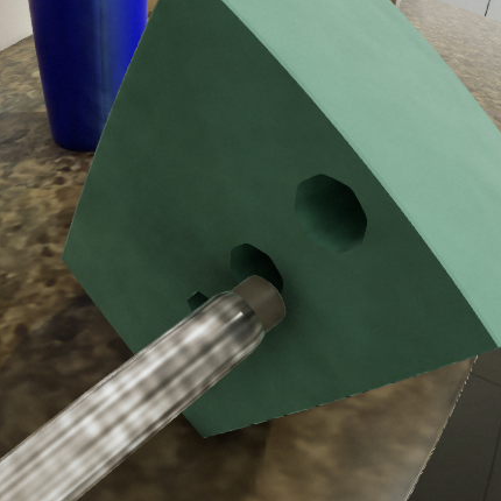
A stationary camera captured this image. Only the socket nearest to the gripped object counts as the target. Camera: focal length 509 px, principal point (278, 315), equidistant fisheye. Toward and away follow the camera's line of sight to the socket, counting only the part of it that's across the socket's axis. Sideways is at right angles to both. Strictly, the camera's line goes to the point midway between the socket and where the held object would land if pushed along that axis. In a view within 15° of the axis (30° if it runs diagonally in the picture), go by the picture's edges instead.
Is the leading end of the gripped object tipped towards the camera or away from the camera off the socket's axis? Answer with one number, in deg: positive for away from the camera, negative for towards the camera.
-12
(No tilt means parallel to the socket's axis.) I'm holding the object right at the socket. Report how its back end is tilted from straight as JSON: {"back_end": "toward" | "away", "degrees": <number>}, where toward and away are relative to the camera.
{"back_end": "away", "degrees": 12}
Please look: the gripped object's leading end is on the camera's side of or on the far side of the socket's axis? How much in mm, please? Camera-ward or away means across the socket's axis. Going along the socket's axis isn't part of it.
Camera's side, 1.7 mm
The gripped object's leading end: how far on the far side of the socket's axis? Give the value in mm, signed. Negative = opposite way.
-1.7
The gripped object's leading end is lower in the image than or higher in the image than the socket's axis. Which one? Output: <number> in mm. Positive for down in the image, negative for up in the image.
4.0
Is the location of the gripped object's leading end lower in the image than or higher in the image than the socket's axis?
Lower
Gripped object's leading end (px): (271, 293)
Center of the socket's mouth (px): (255, 274)
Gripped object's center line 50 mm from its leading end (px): (14, 498)
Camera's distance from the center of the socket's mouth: 8.3 cm
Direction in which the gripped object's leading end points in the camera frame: [0.71, -0.58, 0.39]
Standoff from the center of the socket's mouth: 1.1 mm
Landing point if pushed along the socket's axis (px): (276, 289)
